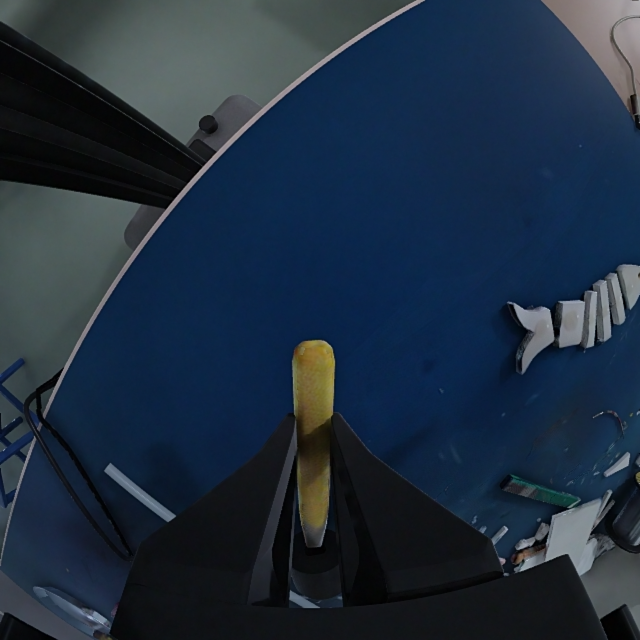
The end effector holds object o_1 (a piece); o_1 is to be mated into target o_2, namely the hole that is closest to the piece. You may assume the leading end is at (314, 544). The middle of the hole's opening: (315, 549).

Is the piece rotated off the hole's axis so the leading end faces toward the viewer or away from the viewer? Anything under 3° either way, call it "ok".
away
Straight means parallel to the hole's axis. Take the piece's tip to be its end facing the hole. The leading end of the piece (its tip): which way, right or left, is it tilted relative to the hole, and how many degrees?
Left, 5.7°
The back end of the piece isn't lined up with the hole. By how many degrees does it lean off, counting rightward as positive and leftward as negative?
+5.7°
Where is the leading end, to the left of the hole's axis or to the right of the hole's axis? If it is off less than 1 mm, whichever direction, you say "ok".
ok
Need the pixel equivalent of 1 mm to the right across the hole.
1.9
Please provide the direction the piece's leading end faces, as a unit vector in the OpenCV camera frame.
[-0.01, 0.93, 0.37]
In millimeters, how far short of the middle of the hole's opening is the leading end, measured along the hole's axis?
5.8 mm
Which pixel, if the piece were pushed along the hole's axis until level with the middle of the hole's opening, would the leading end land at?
(315, 550)
